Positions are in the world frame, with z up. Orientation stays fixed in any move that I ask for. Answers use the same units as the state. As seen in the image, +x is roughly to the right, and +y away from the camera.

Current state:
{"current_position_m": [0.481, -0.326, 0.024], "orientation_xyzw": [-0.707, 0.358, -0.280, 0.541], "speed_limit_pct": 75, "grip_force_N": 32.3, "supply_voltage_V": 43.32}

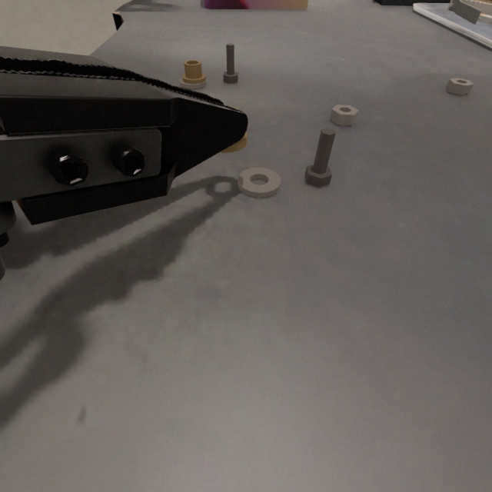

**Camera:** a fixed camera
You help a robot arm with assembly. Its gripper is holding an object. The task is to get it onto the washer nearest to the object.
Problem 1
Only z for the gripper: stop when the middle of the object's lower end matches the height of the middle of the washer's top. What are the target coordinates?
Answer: [0.481, -0.326, 0.008]
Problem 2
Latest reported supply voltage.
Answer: 43.32 V
